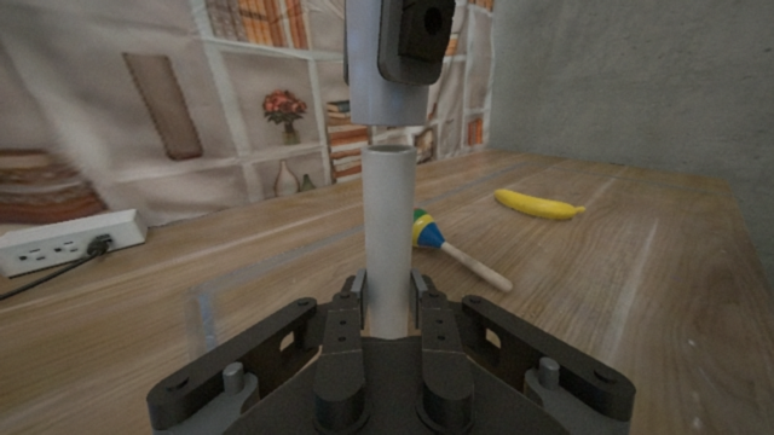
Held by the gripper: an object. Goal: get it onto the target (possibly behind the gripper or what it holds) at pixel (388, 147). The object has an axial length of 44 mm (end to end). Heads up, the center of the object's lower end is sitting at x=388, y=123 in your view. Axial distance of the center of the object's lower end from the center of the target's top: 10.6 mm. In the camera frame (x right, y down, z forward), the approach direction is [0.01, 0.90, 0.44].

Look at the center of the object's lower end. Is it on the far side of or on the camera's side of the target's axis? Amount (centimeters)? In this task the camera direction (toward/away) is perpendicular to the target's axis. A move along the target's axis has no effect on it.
Can't tell exactly from this view: somewhere between 0.90 cm to the camera's side and 0.60 cm to the far side. A closer look or another angle would help.

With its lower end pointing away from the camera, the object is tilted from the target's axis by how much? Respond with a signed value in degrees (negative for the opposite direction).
-1

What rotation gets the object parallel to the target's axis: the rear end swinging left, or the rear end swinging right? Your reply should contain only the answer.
left

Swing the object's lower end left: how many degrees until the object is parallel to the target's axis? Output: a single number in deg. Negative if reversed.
-2
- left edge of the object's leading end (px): x=351, y=122
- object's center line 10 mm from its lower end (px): x=389, y=99
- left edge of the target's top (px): x=360, y=147
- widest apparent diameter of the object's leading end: 75 px
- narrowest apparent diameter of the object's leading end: 5 px
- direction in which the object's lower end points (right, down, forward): [-0.02, 0.90, 0.43]
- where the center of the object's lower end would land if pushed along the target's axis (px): x=388, y=147
